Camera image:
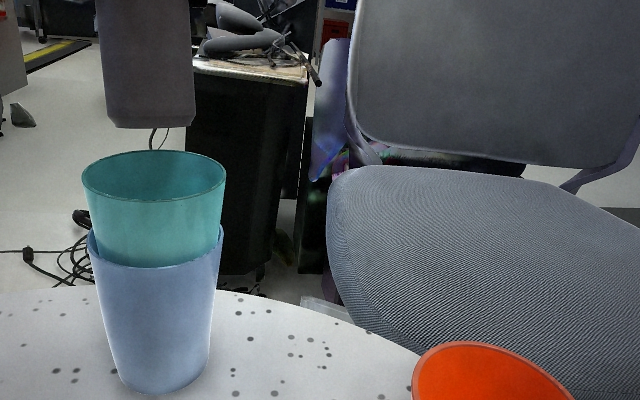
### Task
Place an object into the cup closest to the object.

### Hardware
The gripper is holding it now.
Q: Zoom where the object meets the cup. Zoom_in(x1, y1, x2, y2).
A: zoom_in(0, 0, 360, 360)
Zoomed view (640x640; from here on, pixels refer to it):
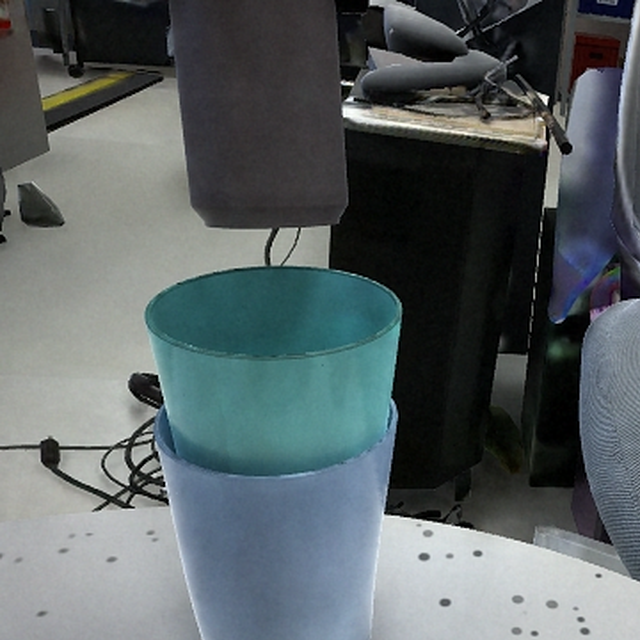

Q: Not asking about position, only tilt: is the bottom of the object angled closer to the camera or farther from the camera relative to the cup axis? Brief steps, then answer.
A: If it were straight, the object would be seen about 72° from end-on
It's seen about 87° from end-on
Its back end leans 87 - 72 = 15° farther from the camera, so its bottom points closer to the camera
Answer: Closer

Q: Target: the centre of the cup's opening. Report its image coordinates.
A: (279, 306)

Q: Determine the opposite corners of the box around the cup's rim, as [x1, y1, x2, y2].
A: [151, 267, 396, 358]

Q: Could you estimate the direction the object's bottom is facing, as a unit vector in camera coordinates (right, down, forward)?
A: [0.00, 0.97, 0.23]

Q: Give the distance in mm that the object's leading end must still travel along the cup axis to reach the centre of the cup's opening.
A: 17.2 mm

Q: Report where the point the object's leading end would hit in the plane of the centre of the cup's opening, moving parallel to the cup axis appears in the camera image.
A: (277, 307)

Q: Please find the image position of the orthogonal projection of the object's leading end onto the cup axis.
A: (276, 223)
